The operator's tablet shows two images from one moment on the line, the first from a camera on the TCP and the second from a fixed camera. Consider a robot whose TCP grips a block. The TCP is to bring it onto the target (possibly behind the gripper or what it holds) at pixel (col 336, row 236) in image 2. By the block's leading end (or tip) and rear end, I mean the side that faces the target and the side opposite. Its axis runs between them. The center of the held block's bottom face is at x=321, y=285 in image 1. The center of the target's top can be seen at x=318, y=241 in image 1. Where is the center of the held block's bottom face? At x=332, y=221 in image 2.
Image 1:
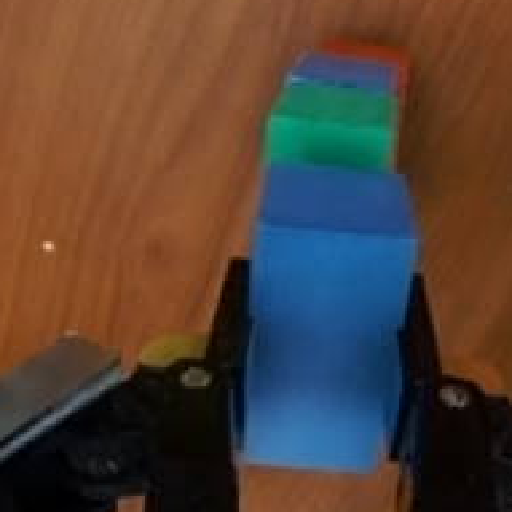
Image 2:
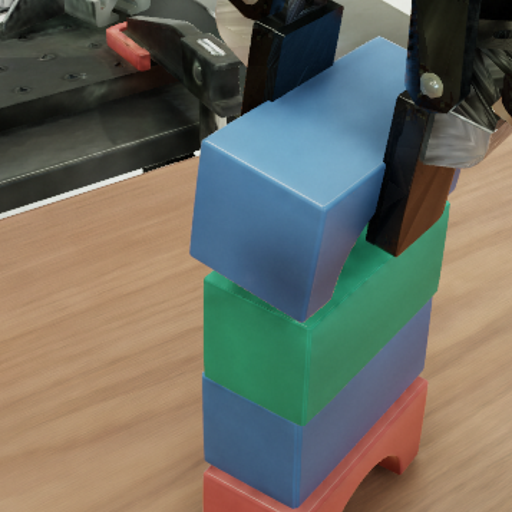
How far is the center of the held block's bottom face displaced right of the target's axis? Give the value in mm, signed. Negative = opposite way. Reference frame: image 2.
-1.1
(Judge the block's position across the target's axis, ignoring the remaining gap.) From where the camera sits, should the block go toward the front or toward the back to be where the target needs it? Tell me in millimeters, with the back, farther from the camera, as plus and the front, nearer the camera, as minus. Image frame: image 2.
+6.7 mm
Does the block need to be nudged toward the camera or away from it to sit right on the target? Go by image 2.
Away from it
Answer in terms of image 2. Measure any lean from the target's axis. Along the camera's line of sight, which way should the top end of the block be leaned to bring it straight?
Away from the camera
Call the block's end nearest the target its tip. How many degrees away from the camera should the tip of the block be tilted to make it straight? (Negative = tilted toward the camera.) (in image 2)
-5°
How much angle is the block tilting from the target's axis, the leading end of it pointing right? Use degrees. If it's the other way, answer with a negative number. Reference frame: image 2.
-6
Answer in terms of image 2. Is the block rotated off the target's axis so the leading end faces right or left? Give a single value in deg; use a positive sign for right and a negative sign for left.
-6
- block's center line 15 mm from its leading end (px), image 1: x=320, y=324
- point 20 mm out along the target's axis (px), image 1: x=303, y=286
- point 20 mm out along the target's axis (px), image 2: x=341, y=162
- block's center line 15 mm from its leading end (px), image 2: x=342, y=167
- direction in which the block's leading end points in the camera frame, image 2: [-0.23, 0.78, 0.58]
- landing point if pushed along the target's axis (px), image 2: x=330, y=253
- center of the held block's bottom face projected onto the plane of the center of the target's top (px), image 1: x=327, y=266
